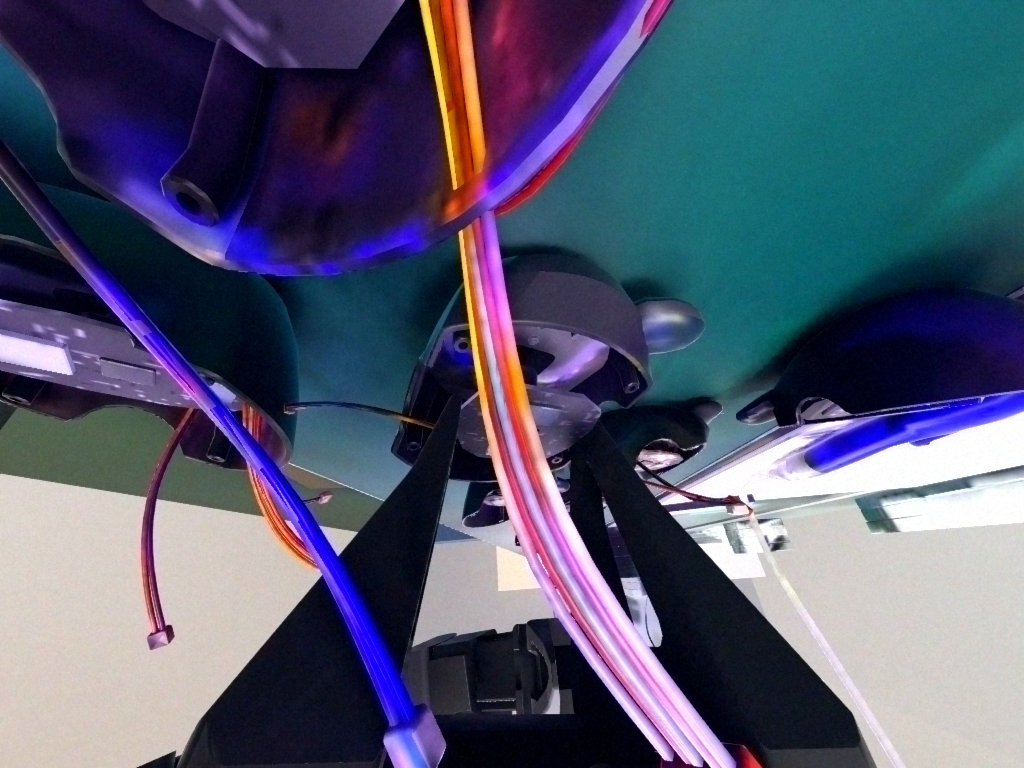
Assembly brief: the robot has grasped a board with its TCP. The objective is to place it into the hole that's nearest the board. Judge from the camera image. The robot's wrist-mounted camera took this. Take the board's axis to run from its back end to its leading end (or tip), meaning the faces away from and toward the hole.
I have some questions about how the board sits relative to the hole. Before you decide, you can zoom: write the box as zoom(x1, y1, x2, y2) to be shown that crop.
zoom(460, 310, 590, 440)
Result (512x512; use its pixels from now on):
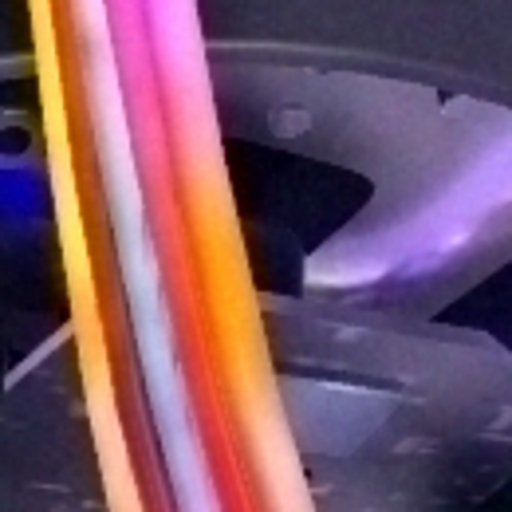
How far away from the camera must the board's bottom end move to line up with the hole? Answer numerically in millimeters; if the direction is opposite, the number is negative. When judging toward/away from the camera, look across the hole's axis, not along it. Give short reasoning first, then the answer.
Leading end at [242, 241], hole at [240, 213]
Gap along the axis ≈ 3.2 mm
Pushed straight in, it lands at [239, 213]
Its miss has a component of 0.7 px toward the camera
Scale that way ≈ 5.64 px/mm
Offset = 0.7 / 5.64 = 0.1 mm
Answer: 0.1
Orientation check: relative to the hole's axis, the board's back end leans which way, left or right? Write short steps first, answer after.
Leading end at [242, 241]
10 mm back along its center line: [237, 335]
If it were straight, that would be at [251, 334]
The difference has a component of 13.8 px left
At about 11.01 px/mm, that's 13.8 / 11.01 = 1.3 mm
Its back end leans asin(1.3 / 10) = 7° that way, so its leading end points right
Answer: left
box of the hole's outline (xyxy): [95, 125, 394, 285]
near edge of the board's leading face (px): [238, 206]
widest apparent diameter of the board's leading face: 125 px
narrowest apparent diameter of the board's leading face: 65 px
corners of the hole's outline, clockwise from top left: [197, 125], [394, 180], [276, 285], [95, 245]
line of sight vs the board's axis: 59°
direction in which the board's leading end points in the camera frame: [0.06, -0.87, 0.49]
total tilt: 7°
